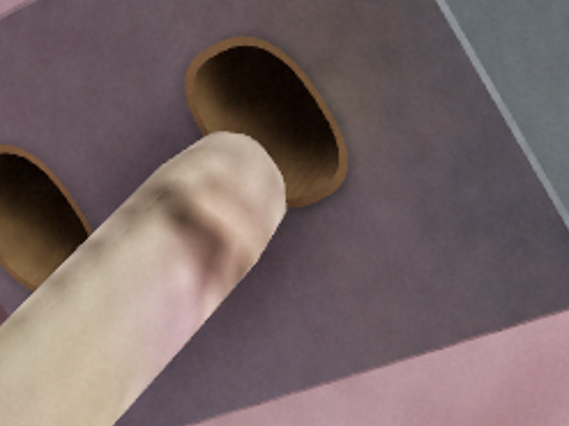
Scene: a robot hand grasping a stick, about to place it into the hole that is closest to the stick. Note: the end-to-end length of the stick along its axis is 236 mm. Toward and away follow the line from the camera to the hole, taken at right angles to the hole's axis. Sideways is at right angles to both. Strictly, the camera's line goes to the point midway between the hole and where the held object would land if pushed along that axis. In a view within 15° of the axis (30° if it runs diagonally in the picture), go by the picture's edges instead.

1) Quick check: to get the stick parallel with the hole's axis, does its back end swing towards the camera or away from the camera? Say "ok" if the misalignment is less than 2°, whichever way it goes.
towards
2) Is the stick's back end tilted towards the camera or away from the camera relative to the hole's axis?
away
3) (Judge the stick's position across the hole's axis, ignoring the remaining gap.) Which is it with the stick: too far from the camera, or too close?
Too far from the camera, 3.4 mm.
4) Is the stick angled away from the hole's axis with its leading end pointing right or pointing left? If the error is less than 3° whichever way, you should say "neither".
neither
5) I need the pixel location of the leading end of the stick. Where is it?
(255, 164)
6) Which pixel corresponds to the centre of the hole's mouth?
(265, 123)
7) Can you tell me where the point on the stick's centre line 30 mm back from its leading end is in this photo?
(92, 338)
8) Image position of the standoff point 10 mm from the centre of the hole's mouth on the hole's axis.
(227, 166)
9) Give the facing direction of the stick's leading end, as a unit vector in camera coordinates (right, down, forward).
[0.56, -0.57, 0.61]
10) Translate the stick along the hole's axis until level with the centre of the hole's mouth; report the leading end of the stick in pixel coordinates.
(264, 154)
